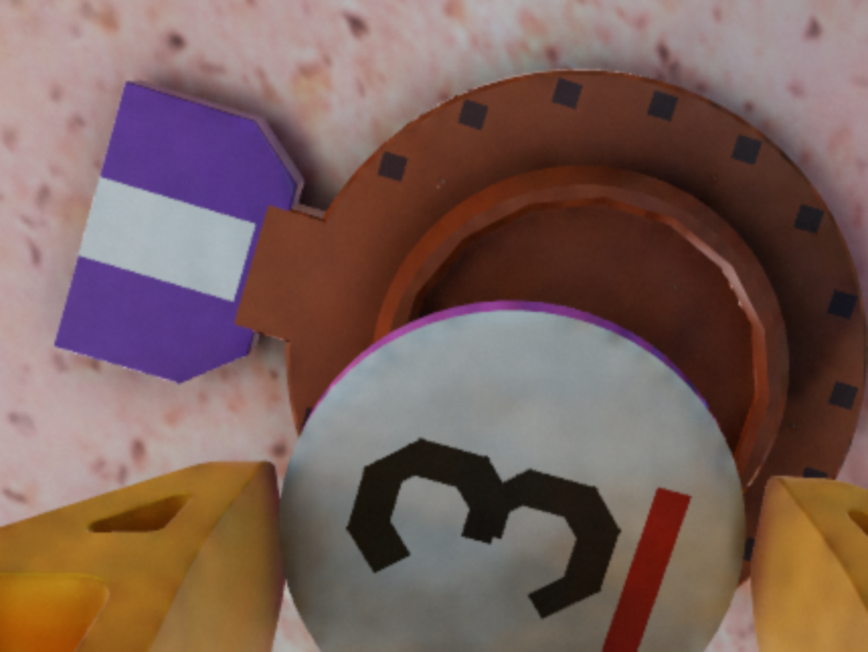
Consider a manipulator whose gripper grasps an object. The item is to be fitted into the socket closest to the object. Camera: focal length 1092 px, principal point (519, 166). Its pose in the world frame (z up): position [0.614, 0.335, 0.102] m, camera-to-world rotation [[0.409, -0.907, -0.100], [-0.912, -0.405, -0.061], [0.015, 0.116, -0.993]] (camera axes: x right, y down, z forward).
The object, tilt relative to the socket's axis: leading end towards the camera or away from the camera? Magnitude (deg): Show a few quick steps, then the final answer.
Leading end at (512, 516)
10 mm back along its center line: (510, 578)
If it were straight, that would be at (513, 571)
The difference has a component of 7.0 px away from the camera
At about 11.96 px/mm, that's 7.0 / 11.96 = 0.6 mm
Its tail end leans asin(0.6 / 10) = 3° that way, so its leading end points towards the camera
Answer: 3 degrees towards

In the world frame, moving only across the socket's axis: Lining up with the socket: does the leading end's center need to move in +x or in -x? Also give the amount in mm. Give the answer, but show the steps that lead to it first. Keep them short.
Move right ≈ 8.7 mm, along [0.52, -0.86, 0.00]
Move away from the camera ≈ -1.3 mm, along [-0.86, -0.52, 0.00]
x: 8.7 × 0.52 + -1.3 × -0.86 = 5.6 mm
Answer: 5.6 mm +x

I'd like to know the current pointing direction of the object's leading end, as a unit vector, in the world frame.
[0.06, 0.01, -1.00]

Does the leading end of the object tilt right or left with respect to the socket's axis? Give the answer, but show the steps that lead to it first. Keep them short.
Leading end at (512, 516)
10 mm back along its center line: (510, 578)
If it were straight, that would be at (513, 571)
The difference has a component of 3.5 px left
At about 12.59 px/mm, that's 3.5 / 12.59 = 0.3 mm
Its tail end leans asin(0.3 / 10) = 2° that way, so its leading end points right
Answer: Right

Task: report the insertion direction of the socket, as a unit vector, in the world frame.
[0.00, 0.00, -1.00]

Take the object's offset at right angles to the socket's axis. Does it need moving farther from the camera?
No.

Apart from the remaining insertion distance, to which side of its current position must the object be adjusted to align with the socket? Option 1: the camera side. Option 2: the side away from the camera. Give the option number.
1
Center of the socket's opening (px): (582, 382)
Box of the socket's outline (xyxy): [400, 203, 762, 556]
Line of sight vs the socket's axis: 18 degrees
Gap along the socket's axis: 30.6 mm
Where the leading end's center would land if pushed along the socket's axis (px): (510, 402)
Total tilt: 4 degrees
